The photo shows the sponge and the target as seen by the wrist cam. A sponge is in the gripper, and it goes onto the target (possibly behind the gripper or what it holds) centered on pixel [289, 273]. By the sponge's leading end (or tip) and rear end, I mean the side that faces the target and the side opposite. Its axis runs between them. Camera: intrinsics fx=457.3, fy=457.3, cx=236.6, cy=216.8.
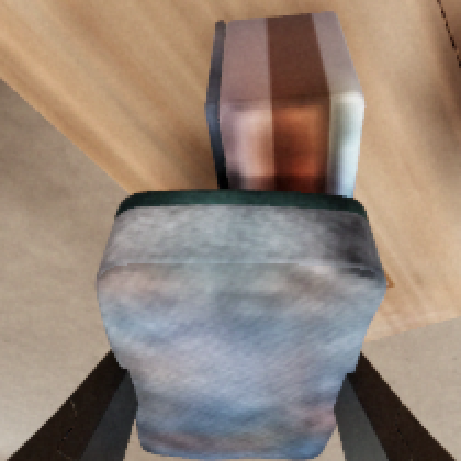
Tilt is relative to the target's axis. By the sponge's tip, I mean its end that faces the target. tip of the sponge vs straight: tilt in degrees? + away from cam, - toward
+3°

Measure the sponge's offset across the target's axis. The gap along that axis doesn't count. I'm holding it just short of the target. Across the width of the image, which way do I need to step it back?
To the right.

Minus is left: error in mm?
-17.9 mm

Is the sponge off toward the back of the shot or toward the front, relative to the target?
Toward the back

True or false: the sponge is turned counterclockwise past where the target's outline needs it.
False

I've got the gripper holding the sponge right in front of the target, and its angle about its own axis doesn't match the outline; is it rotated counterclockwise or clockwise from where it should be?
It's rotated 7° clockwise from where it should be.
